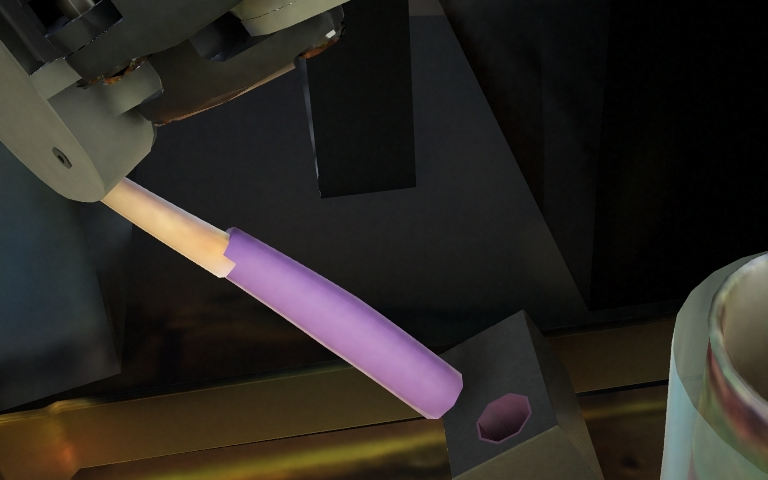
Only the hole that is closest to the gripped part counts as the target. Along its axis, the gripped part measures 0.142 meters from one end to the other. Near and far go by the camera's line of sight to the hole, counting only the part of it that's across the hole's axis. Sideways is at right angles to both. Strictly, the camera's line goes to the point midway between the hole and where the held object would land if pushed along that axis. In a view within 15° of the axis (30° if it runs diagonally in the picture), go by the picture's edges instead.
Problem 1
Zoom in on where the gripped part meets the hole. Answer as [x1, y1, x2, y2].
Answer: [240, 170, 550, 480]
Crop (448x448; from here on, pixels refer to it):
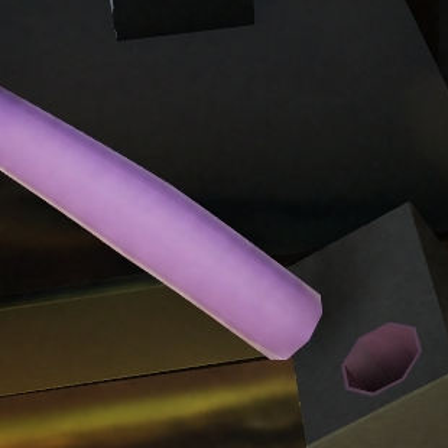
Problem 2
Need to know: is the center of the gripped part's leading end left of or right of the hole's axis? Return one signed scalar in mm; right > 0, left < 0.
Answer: -7
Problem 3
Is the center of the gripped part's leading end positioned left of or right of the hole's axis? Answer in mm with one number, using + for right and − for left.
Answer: -7
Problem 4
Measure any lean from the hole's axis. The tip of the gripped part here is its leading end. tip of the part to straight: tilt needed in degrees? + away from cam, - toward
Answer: +9°
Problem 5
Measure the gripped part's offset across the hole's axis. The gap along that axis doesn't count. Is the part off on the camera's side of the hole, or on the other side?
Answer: the other side
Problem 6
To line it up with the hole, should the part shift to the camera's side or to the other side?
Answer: the camera's side
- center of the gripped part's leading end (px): (295, 327)
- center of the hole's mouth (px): (380, 358)
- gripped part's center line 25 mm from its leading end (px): (178, 240)
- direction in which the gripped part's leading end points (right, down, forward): [0.74, 0.58, 0.32]
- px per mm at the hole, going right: 6.2
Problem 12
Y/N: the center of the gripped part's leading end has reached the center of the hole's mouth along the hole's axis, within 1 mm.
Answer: no
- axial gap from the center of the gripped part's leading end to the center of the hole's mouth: 12 mm
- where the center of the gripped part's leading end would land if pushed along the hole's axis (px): (334, 373)
